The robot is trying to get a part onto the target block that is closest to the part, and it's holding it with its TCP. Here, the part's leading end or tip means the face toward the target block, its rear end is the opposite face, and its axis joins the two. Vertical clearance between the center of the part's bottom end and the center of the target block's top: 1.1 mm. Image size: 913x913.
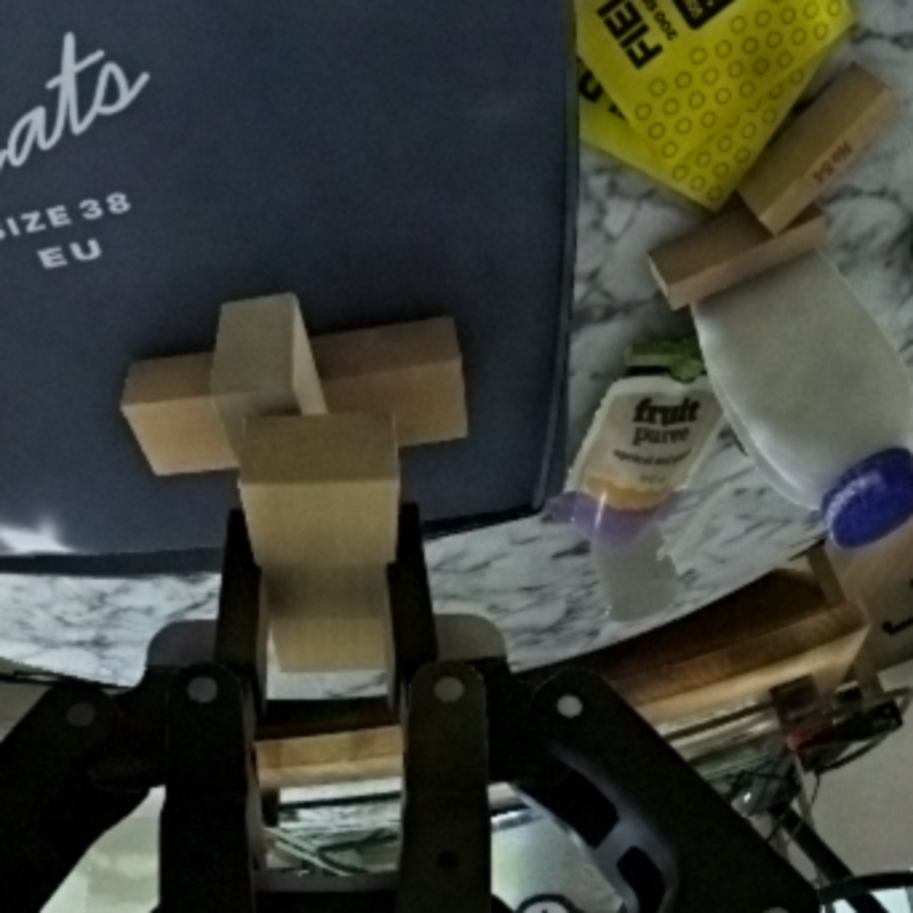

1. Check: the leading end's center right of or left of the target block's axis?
right
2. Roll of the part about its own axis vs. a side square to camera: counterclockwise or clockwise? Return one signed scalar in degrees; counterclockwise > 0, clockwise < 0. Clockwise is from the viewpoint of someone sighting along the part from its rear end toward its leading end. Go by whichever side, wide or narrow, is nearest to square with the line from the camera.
2
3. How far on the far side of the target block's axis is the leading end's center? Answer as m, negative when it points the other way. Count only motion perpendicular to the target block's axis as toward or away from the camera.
0.0044
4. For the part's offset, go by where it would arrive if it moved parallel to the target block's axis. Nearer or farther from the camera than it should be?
farther
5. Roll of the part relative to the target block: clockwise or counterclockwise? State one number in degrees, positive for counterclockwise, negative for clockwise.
-8
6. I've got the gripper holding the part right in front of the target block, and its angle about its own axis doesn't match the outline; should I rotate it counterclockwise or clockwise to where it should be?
Rotate it 8° counterclockwise.
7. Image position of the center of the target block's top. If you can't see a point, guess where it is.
[297, 518]
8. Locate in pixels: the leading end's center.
[327, 535]
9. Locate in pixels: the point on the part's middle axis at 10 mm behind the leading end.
[327, 577]
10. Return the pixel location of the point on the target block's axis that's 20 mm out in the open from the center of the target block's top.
[295, 604]
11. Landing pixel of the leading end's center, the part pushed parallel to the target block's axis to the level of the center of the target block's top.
[326, 531]
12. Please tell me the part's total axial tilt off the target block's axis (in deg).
1°
